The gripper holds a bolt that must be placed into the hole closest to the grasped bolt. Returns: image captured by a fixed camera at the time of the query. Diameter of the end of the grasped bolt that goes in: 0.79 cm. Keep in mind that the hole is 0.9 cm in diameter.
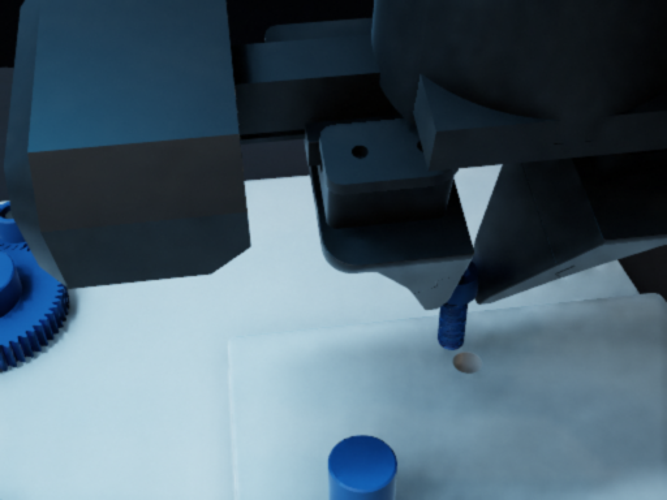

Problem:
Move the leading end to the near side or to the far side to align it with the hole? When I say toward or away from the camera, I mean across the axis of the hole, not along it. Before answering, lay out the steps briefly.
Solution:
Leading end at (450, 340), hole at (467, 362)
Gap along the axis ≈ 14.4 mm
Pushed straight in, it lands at (446, 373)
Its miss has a component of 14.1 px to the near side
Scale that way ≈ 2.33 px/mm
Offset = 14.1 / 2.33 = 6.1 mm
Final answer: far side
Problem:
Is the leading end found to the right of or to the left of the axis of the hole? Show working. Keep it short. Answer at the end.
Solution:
Leading end at (450, 340), hole at (467, 362)
Gap along the axis ≈ 14.4 mm
Pushed straight in, it lands at (446, 373)
Its miss has a component of 19.2 px left
Scale that way ≈ 3.23 px/mm
Offset = 19.2 / 3.23 = 5.9 mm
Final answer: left
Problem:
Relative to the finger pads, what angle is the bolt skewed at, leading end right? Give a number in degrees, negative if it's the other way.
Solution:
0
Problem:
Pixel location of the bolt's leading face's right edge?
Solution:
(463, 342)
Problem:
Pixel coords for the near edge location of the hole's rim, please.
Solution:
(466, 372)
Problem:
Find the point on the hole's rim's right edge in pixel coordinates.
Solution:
(482, 364)
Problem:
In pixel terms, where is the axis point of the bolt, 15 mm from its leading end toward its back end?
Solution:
(454, 303)
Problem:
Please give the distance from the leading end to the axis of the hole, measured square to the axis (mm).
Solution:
8.5 mm
